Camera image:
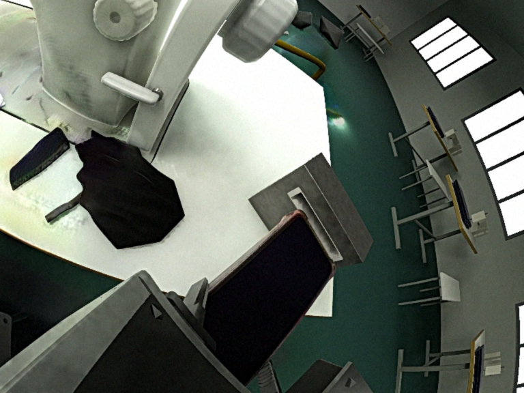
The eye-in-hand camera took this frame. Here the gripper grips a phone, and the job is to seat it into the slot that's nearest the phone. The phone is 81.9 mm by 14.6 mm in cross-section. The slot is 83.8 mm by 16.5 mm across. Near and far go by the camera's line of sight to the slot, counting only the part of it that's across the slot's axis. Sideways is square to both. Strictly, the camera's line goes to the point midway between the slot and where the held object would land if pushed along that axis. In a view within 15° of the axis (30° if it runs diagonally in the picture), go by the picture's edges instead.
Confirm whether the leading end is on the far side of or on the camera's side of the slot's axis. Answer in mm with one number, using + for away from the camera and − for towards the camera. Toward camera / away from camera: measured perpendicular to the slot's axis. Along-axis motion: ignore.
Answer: 2.0
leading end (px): (315, 239)
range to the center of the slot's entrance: 27.1 cm
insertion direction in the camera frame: [0.60, -0.42, 0.68]
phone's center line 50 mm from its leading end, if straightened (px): (291, 269)
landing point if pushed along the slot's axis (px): (321, 233)
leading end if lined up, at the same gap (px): (310, 233)
